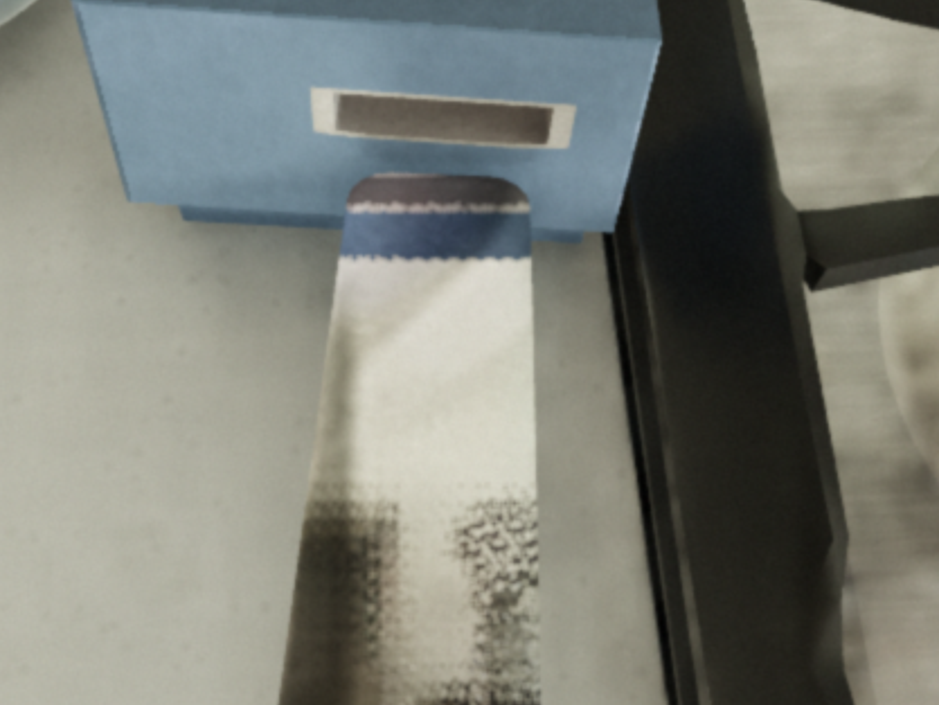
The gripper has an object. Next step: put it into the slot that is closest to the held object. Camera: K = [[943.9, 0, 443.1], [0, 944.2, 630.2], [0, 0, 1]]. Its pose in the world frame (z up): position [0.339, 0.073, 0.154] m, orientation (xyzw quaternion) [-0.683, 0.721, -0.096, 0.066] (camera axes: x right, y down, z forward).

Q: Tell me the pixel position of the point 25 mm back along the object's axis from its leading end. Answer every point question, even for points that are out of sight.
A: [434, 285]
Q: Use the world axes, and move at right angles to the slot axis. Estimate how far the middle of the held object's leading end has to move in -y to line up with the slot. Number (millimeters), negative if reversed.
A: 0.2
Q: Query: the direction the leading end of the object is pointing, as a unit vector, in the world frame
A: [0.97, -0.10, -0.23]
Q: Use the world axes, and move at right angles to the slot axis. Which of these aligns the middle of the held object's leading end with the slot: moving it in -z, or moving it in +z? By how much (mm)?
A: 7.2 mm +z
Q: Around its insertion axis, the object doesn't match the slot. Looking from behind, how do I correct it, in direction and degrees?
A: Clockwise by 2°
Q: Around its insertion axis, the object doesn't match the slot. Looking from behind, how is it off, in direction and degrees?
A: Counter-clockwise by 2°
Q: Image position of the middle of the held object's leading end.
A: [440, 177]
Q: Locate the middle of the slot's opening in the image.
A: [442, 120]
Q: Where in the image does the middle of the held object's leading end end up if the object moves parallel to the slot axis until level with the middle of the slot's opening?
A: [440, 161]
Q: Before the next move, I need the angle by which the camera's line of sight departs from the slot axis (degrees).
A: 34
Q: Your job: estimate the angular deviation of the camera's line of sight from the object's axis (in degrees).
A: 38
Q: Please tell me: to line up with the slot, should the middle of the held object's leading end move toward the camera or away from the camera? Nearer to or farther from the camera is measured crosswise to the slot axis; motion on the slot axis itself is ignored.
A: toward
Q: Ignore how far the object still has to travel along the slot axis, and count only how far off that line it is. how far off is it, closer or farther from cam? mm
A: farther, 7.5 mm
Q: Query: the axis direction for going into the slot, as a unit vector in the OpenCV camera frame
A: [0.03, -0.88, 0.47]
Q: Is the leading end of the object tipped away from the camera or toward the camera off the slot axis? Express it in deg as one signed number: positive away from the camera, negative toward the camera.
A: -1
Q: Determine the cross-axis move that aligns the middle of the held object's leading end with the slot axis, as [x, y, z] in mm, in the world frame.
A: [1.9, -0.2, 7.2]
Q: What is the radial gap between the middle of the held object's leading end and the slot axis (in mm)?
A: 7.5
